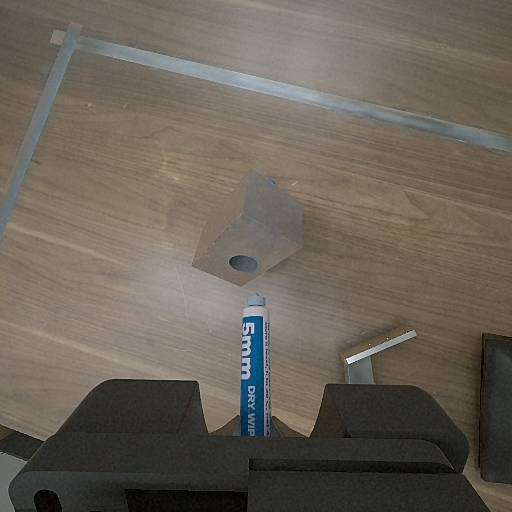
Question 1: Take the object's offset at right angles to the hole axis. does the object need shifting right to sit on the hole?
no
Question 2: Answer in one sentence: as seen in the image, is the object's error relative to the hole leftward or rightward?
Its error is rightward.
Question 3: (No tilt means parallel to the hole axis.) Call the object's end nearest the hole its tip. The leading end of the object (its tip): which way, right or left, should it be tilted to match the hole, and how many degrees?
Right, 7°
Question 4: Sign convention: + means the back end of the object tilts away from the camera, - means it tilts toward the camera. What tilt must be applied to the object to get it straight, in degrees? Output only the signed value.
-10
